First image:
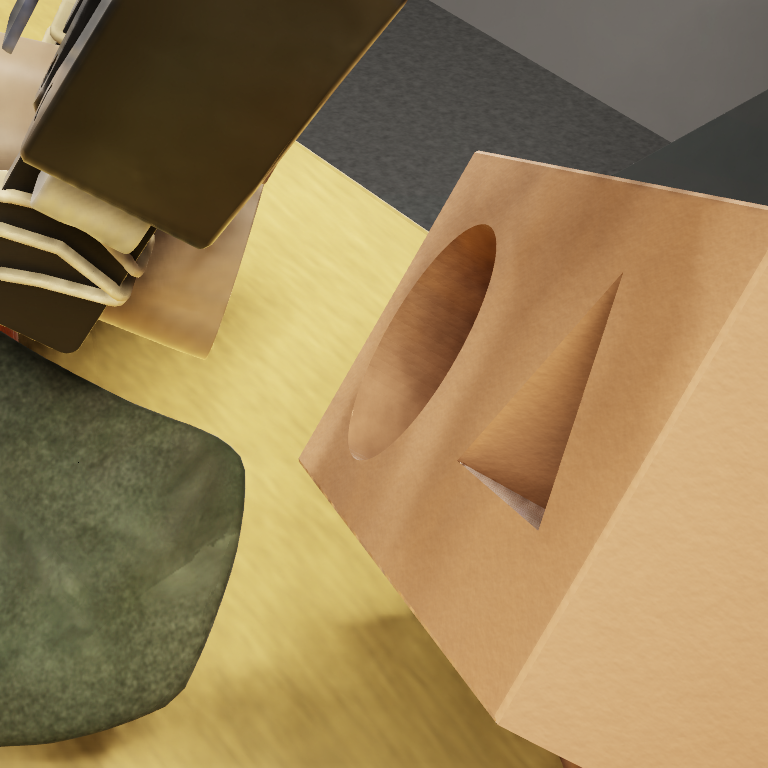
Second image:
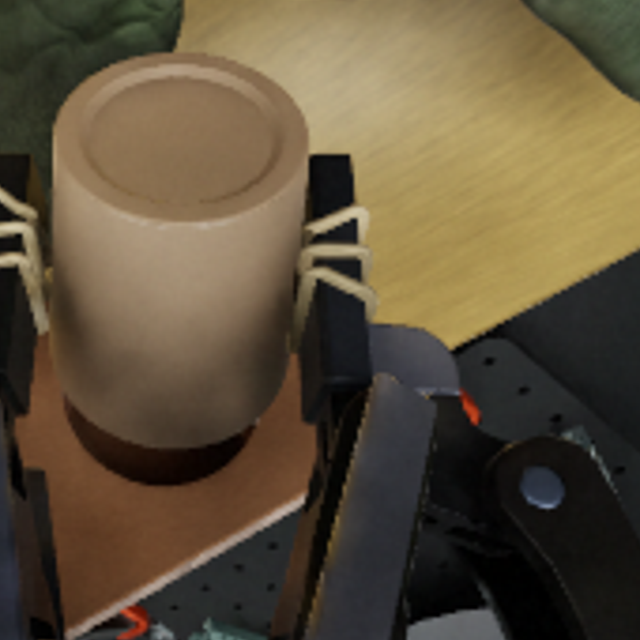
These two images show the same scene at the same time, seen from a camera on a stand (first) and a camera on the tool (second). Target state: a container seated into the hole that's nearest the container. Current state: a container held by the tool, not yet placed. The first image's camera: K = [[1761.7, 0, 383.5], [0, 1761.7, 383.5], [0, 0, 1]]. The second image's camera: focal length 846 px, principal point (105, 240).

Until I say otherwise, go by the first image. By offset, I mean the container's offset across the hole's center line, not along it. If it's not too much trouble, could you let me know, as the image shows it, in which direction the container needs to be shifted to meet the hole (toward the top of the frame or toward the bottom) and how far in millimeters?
Toward the bottom of the frame, 1.7 mm
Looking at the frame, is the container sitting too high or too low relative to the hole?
Too high
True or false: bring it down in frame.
True
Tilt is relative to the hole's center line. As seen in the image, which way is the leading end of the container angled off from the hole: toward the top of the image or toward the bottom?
top
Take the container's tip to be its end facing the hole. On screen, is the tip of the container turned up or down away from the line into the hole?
up
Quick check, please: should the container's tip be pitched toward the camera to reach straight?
No
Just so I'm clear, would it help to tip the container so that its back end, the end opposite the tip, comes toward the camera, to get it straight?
Yes
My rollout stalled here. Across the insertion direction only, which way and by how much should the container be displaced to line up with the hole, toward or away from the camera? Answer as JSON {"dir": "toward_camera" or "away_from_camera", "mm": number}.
{"dir": "away_from_camera", "mm": 1.0}
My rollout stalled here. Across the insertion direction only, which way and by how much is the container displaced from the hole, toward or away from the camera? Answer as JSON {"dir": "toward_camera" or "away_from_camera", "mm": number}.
{"dir": "toward_camera", "mm": 1.0}
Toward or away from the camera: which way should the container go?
Away from the camera
